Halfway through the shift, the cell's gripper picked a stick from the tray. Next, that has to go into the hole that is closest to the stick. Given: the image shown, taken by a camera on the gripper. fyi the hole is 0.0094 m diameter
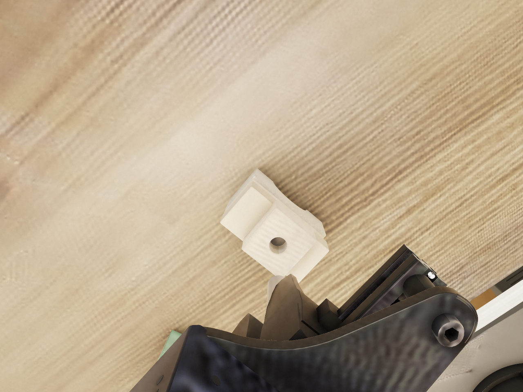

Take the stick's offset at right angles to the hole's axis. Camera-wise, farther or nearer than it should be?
Nearer

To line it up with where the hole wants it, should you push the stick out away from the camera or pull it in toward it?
Push out

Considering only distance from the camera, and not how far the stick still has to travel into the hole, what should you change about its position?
Move it farther from the camera
